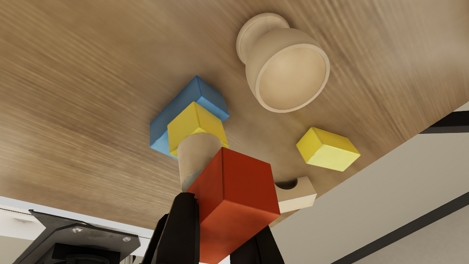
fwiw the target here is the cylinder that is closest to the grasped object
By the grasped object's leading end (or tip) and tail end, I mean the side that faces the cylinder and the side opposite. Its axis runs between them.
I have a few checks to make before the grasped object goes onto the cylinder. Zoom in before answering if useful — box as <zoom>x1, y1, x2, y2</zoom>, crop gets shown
<zoom>130, 104, 290, 264</zoom>
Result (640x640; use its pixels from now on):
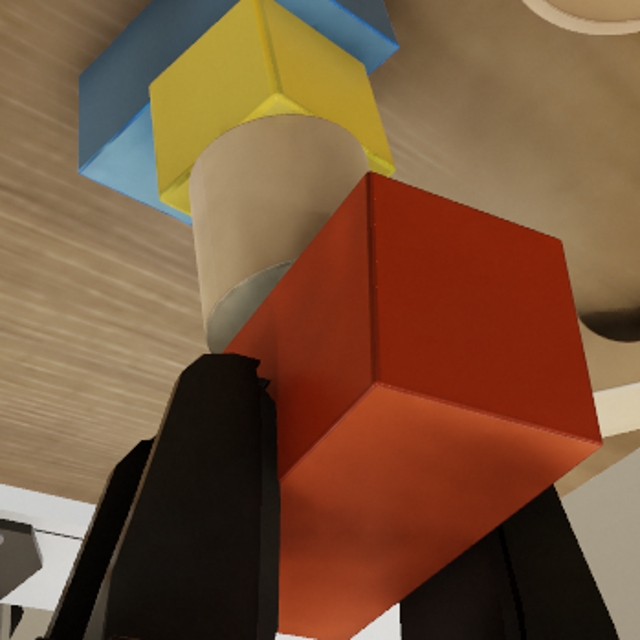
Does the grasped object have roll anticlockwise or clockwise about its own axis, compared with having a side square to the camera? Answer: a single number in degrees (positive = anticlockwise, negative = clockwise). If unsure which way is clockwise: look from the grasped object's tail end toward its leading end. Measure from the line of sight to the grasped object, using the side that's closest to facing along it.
-29
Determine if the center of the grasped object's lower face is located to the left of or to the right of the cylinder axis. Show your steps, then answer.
Leading end at [352, 334], cylinder at [308, 323]
Gap along the axis ≈ 6.4 mm
Pushed straight on, it lands at [344, 298]
Its miss has a component of 40.7 px to the right
Scale that way ≈ 6.92 px/mm
Offset = 40.7 / 6.92 = 5.9 mm
So: Right
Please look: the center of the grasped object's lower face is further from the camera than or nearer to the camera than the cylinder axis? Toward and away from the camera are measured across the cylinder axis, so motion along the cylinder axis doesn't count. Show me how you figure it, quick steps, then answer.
Leading end at [352, 334], cylinder at [308, 323]
Gap along the axis ≈ 6.4 mm
Pushed straight on, it lands at [344, 298]
Its miss has a component of 16.7 px nearer to the camera
Scale that way ≈ 4.1 px/mm
Offset = 16.7 / 4.1 = 4.1 mm
So: Nearer
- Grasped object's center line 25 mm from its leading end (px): [356, 505]
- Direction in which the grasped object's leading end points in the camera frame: [-0.07, -0.68, 0.73]
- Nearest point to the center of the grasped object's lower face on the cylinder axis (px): [315, 360]
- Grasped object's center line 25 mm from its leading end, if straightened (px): [390, 500]
